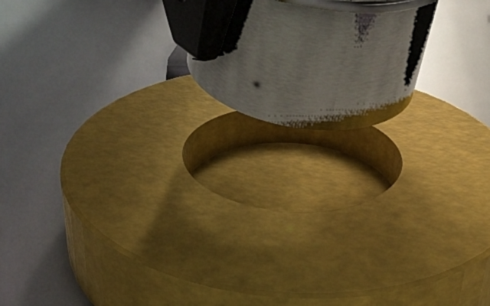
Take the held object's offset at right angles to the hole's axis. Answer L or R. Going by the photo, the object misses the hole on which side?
R

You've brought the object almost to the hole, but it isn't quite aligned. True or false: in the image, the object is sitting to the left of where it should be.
False

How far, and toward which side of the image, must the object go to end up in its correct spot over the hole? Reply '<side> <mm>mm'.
left 1.1mm

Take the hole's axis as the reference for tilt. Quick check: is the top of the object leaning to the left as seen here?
No.

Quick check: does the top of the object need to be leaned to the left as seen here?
Yes.

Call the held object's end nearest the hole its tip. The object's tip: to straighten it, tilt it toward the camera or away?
Toward, by 5°.
